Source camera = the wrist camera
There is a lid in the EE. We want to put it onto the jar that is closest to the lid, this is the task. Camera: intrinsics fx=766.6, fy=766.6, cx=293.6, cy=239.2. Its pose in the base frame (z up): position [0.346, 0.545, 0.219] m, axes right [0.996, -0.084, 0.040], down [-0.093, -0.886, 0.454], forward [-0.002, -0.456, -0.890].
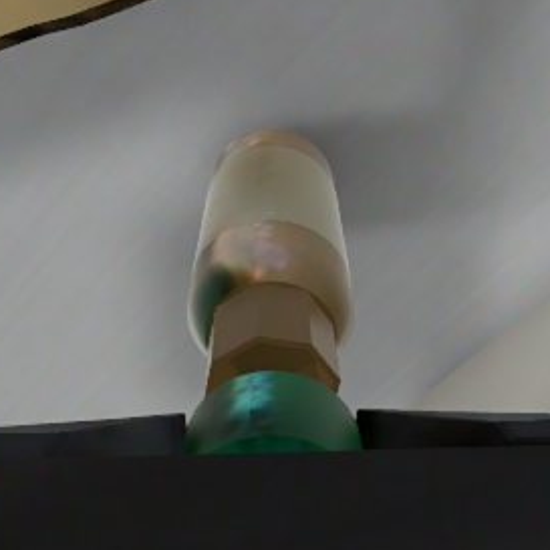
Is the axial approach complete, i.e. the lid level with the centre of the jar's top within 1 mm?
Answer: No
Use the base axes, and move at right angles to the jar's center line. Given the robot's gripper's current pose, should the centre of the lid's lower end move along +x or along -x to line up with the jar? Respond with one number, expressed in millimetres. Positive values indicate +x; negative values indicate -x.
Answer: 0.3
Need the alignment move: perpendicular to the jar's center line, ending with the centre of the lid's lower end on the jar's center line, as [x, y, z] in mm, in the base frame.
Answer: [0.3, 3.6, 0.0]
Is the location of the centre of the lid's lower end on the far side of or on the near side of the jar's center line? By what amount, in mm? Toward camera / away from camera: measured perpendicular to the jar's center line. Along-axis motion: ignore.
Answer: 3.6 mm to the far side
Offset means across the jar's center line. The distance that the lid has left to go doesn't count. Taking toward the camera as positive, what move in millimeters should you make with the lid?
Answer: 3.6 mm
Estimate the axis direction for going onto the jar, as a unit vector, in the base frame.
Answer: [0.00, 0.00, -1.00]
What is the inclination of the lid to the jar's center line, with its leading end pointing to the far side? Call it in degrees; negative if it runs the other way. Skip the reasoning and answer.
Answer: 9.9
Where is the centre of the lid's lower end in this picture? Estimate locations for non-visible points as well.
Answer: (272, 449)
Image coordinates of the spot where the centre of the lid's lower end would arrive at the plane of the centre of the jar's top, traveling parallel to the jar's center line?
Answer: (272, 407)
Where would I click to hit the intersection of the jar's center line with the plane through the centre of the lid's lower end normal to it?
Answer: (272, 433)
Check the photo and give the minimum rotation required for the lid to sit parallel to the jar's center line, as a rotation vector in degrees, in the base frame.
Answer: [10, -1, 0]
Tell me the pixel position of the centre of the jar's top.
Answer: (271, 392)
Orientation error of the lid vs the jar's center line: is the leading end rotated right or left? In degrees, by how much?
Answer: 0.3° left
